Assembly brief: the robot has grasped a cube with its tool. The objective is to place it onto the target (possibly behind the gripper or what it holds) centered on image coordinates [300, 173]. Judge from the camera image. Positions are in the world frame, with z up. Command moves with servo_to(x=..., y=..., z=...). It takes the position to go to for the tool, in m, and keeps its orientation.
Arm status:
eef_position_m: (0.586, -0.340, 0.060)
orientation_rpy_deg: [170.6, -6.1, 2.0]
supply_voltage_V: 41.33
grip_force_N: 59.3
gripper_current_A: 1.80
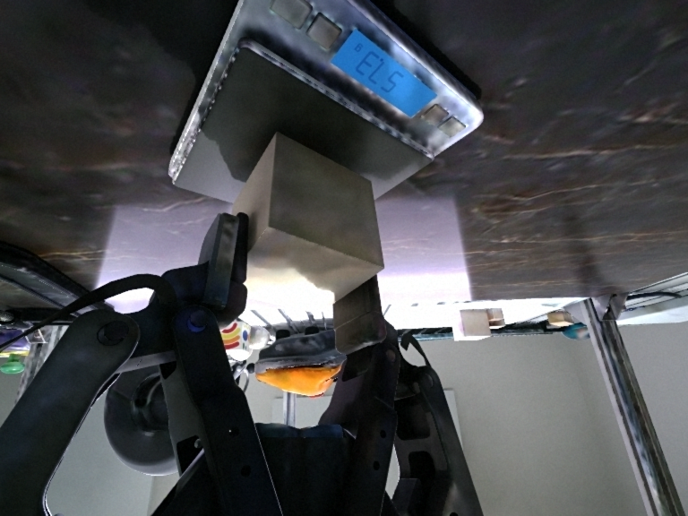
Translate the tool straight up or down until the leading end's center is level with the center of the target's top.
servo_to(x=0.586, y=-0.340, z=0.048)
